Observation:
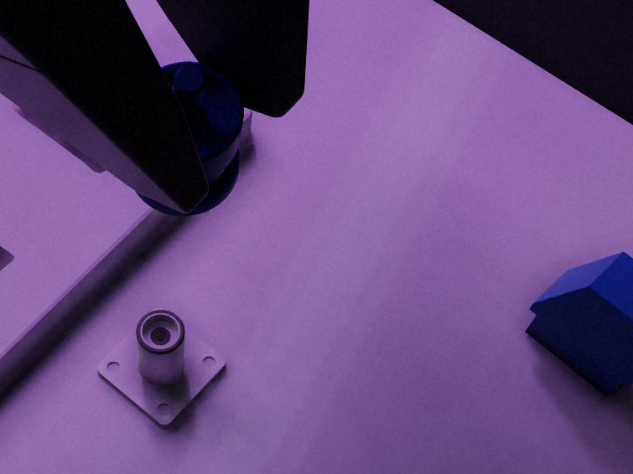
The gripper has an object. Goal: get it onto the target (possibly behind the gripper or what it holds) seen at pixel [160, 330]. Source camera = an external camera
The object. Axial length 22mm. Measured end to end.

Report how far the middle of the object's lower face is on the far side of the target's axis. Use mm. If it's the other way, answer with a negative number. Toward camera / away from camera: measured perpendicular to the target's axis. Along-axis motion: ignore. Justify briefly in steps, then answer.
Leading end at [183, 167], target at [160, 330]
Gap along the axis ≈ 49.9 mm
Pushed straight on, it lands at [181, 327]
Its miss has a component of 3.3 px to the far side
Scale that way ≈ 5.29 px/mm
Offset = 3.3 / 5.29 = 0.6 mm
=> +0.6
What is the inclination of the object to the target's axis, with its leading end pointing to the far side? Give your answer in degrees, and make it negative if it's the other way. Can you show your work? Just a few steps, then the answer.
Leading end at [183, 167]
20 mm back along its center line: [188, 89]
If it were straight, that would be at [184, 71]
The difference has a component of 16.9 px to the near side
At about 7.17 px/mm, that's 16.9 / 7.17 = 2.4 mm
Its rear end leans asin(2.4 / 20) = 7° that way, so its leading end points to the far side
=> +7
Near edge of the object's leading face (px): [183, 218]
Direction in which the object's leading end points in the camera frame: [0.04, 0.28, 0.96]
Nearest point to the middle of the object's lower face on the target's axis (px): [156, 171]
